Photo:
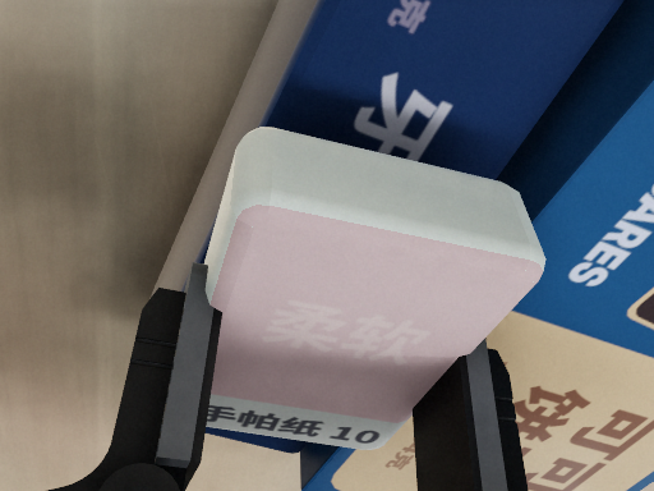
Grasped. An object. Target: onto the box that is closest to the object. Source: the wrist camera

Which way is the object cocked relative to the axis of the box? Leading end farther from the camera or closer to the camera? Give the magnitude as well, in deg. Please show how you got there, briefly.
If it were straight, the object would be seen about 42° from end-on
It's seen about 50° from end-on
Its rear end leans 50 - 42 = 8° farther from the camera, so its leading end points closer to the camera
So: 8° closer

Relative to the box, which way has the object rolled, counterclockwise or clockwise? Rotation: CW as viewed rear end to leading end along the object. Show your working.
Across its leading end, its midline runs from (208, 248) to (432, 297)
Matched to the box, that would run from (211, 242) to (428, 302)
So it's rolled about 5° counterclockwise
So: counterclockwise
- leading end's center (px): (326, 274)
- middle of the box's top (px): (322, 248)
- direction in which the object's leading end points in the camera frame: [-0.01, -0.73, 0.68]
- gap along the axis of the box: 9.0 mm
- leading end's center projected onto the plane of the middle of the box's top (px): (325, 248)
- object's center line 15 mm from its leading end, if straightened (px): (327, 323)
